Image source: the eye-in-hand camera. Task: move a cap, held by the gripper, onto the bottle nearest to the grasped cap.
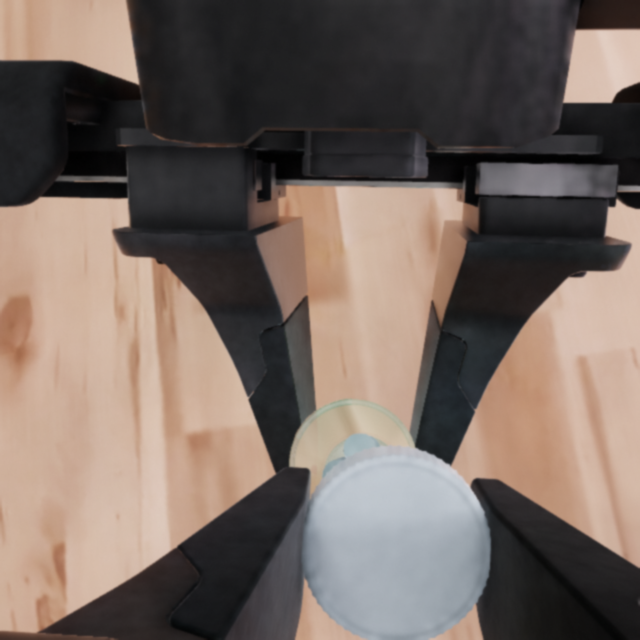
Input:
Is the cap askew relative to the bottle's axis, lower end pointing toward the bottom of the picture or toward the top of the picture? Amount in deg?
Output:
Up, 16°
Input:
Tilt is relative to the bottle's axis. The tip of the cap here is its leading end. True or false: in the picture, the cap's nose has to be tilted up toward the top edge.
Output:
False
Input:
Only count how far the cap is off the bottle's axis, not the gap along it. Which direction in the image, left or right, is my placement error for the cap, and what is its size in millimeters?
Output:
Right, 6.2 mm
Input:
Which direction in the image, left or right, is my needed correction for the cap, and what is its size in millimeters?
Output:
Left, 6.2 mm
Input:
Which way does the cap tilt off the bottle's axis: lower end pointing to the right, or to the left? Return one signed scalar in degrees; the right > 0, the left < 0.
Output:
-2
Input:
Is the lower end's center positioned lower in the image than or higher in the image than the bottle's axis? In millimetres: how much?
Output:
Lower, 11.2 mm
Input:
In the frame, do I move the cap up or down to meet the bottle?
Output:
up
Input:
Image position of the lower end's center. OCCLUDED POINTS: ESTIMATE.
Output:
[392, 534]
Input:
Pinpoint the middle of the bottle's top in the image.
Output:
[352, 463]
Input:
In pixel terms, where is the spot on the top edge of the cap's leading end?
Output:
[391, 444]
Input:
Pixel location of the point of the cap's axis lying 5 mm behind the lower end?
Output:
[395, 546]
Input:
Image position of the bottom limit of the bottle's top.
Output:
[353, 531]
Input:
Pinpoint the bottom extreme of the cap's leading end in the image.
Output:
[393, 624]
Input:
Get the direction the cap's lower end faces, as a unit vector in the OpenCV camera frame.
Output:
[0.04, -0.01, 1.00]
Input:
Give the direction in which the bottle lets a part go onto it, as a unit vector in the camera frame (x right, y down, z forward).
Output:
[0.08, 0.26, 0.96]
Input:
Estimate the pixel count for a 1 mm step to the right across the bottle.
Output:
5.7
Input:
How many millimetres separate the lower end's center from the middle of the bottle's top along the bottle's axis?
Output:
Hard to tell from nearly end-on: about 7 to 20 mm. A look from the side would settle it.
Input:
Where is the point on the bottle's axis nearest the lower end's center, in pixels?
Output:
[348, 456]
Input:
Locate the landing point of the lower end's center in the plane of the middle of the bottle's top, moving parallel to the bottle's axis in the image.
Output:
[390, 529]
